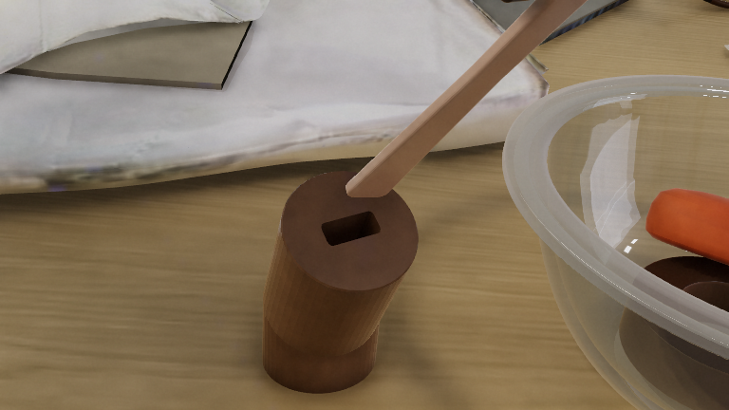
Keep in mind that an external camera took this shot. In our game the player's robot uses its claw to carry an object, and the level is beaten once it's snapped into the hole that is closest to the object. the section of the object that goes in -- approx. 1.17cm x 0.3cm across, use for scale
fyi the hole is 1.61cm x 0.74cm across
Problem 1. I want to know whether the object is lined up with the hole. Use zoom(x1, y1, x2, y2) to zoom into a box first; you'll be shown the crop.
zoom(260, 30, 510, 280)
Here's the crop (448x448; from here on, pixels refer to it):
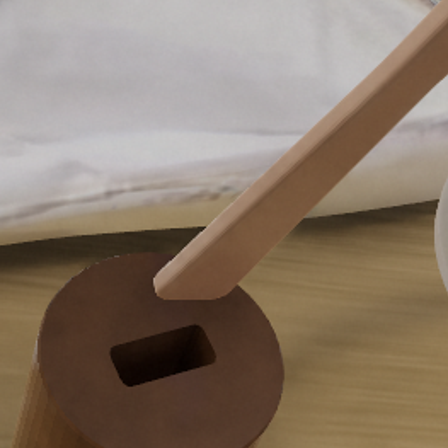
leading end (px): (184, 292)
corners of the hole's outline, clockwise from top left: (106, 348), (200, 322), (219, 361), (124, 388)
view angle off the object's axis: 36 degrees
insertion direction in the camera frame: [-0.21, 0.53, 0.82]
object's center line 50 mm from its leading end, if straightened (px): (274, 59)
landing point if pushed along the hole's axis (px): (161, 351)
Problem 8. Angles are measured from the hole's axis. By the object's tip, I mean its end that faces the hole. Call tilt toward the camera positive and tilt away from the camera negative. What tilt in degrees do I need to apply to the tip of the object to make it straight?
+2°
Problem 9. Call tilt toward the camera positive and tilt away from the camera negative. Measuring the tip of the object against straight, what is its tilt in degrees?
-2°
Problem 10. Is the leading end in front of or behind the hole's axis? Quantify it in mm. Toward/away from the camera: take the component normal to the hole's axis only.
behind, 0.5 mm
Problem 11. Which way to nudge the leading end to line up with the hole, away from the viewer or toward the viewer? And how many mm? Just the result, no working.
toward, 0.5 mm
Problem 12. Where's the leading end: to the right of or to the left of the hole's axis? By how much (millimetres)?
left, 0.5 mm
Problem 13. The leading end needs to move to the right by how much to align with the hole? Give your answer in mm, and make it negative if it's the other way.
0.5
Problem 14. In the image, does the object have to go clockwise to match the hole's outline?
No.
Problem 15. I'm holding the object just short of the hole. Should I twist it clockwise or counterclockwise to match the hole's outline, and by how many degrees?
Counterclockwise, 11 degrees.
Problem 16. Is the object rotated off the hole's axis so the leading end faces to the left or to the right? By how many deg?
left, 14 degrees
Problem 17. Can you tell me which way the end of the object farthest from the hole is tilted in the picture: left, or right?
Right
